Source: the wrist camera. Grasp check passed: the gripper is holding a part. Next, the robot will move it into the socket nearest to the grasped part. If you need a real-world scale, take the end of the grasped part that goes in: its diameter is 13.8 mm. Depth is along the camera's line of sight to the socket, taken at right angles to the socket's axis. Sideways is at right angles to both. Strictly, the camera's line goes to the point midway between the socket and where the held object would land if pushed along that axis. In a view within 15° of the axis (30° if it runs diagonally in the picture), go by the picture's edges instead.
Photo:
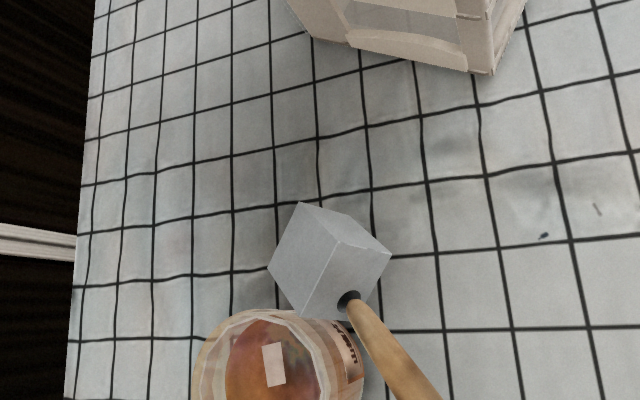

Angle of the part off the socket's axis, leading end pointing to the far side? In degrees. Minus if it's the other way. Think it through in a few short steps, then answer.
If it were straight, the part would be seen about 51° from end-on
It's seen about 41° from end-on
Its rear end leans 51 - 41 = 10° to the near side, so its leading end points to the far side
=> +10

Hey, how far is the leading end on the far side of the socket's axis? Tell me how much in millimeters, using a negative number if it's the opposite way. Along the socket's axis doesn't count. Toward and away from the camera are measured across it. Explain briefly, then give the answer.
Leading end at (352, 304), socket at (349, 301)
Gap along the axis ≈ 3.3 mm
Pushed straight in, it lands at (349, 300)
Its miss has a component of 0.8 px to the near side
Scale that way ≈ 1.22 px/mm
Offset = 0.8 / 1.22 = 0.7 mm
=> -0.7

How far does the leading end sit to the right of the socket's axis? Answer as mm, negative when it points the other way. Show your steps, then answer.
Leading end at (352, 304), socket at (349, 301)
Gap along the axis ≈ 3.3 mm
Pushed straight in, it lands at (349, 300)
Its miss has a component of 1.1 px right
Scale that way ≈ 1.89 px/mm
Offset = 1.1 / 1.89 = 0.6 mm
=> +0.6

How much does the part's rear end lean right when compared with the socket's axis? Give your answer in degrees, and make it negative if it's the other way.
-3

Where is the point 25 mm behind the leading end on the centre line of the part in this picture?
(373, 333)

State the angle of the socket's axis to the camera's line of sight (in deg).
51

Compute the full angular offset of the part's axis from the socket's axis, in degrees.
11
